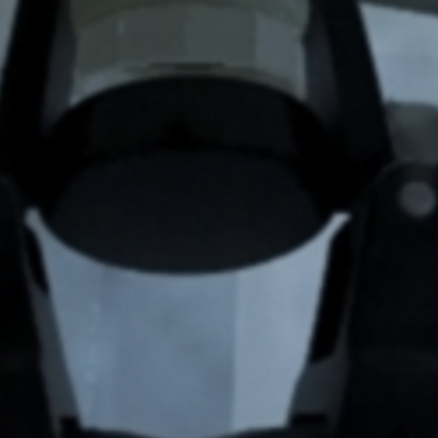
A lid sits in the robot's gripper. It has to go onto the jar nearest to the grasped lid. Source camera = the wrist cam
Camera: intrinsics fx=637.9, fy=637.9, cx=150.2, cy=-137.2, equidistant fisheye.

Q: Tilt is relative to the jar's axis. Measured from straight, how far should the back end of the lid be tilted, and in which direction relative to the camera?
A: 20°, away from the camera

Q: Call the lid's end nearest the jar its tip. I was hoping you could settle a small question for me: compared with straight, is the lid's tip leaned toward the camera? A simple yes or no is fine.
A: No

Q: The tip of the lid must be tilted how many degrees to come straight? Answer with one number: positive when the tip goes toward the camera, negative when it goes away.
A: +20°

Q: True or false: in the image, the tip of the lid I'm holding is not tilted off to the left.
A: False

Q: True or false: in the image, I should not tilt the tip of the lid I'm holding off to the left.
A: True

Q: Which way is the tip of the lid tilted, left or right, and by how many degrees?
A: Left, 2 degrees
